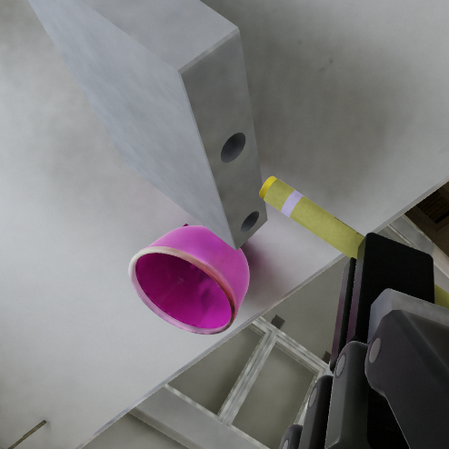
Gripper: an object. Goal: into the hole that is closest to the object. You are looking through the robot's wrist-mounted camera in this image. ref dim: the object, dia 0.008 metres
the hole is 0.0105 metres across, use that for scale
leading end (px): (265, 185)
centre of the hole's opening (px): (233, 147)
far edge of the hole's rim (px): (240, 153)
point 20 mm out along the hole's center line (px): (285, 186)
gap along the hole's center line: 14 mm
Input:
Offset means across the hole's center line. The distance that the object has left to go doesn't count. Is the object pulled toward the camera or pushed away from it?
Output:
pushed
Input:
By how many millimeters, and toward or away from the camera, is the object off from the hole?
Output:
2 mm away from the camera.
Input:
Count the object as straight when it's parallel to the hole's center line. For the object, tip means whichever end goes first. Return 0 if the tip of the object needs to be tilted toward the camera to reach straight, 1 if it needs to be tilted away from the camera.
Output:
1
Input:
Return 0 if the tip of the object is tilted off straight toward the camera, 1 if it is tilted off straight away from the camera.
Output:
0
